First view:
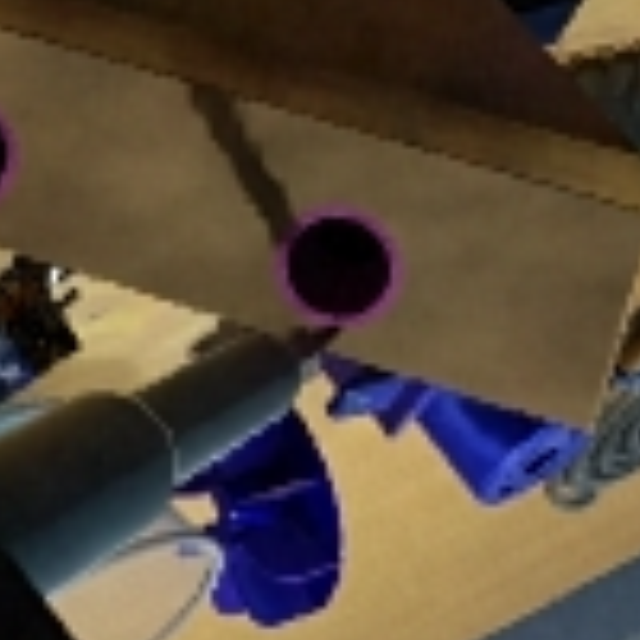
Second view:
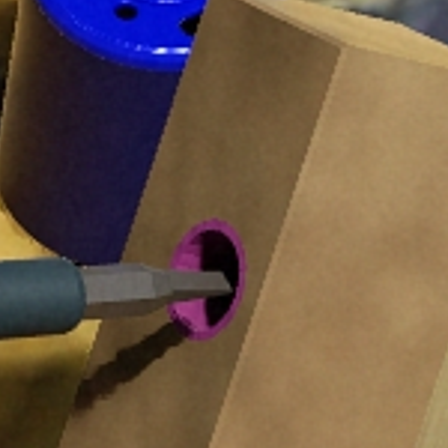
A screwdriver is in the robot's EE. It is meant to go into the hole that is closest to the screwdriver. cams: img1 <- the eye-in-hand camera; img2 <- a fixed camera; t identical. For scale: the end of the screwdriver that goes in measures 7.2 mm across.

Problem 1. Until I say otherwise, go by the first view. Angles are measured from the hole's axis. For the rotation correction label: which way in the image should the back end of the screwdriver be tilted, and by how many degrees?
Right, 14°

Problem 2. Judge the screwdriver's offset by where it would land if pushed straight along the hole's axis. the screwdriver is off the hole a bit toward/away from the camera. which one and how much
away, 5.4 mm

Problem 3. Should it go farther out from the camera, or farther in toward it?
Farther in toward the camera, 5.4 mm.
